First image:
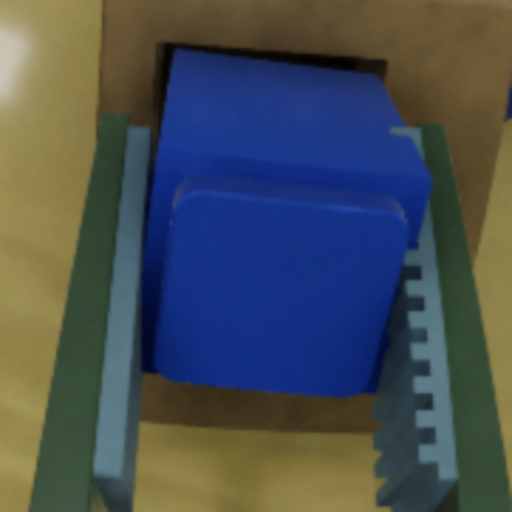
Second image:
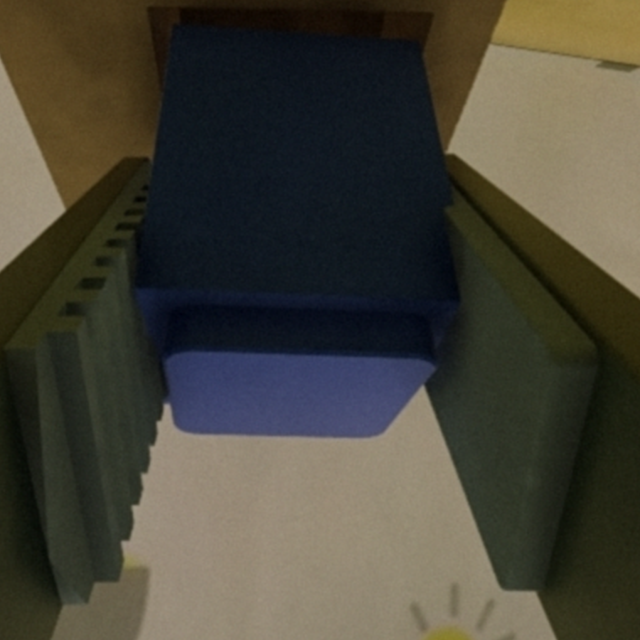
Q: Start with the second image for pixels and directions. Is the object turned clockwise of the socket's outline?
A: Yes.

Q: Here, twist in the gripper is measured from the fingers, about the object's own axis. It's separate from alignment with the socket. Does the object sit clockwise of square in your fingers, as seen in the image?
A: Yes
